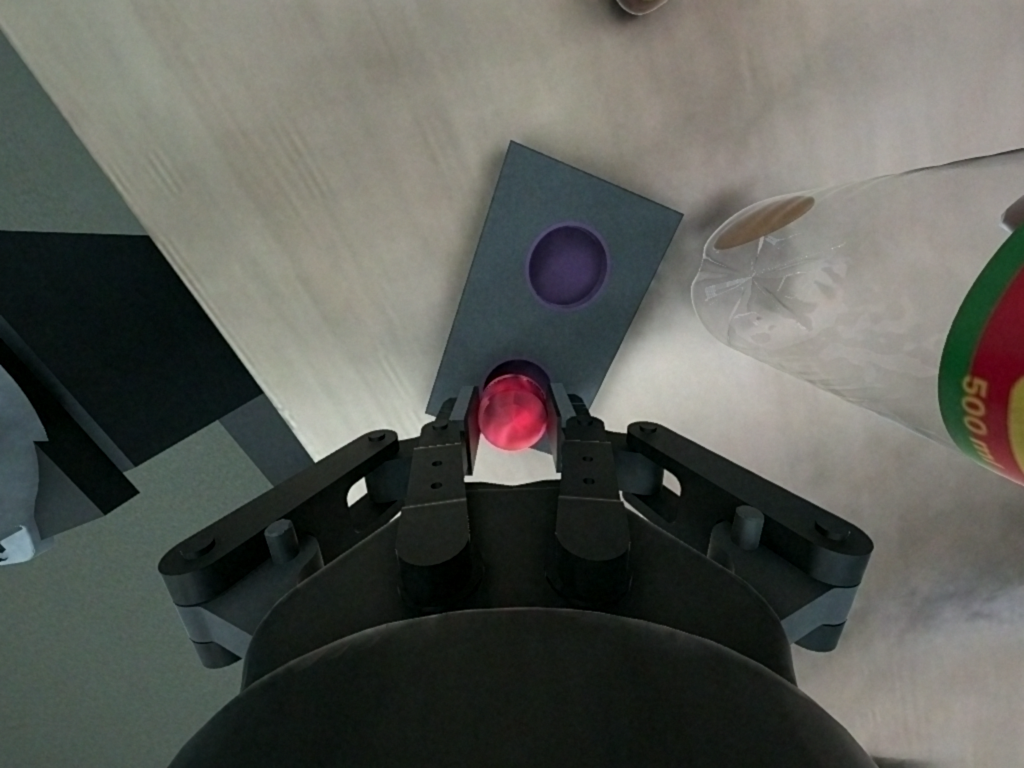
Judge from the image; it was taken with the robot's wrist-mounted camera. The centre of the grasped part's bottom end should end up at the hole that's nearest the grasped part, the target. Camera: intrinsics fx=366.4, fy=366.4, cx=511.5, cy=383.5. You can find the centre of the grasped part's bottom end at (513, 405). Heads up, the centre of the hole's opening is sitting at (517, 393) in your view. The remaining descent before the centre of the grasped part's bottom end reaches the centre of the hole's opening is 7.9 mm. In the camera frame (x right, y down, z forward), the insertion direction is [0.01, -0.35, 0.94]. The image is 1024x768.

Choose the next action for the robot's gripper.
Move the grasped part 2.1 mm right and 3.0 mm to the near side. Then slide it straight in.
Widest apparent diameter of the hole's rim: 69 px
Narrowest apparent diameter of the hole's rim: 65 px
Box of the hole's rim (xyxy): [483, 359, 552, 424]
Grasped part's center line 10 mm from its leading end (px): (513, 414)
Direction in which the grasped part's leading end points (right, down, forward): [0.01, -0.35, 0.94]
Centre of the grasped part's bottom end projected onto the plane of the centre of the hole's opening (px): (513, 398)
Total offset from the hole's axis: 3.7 mm
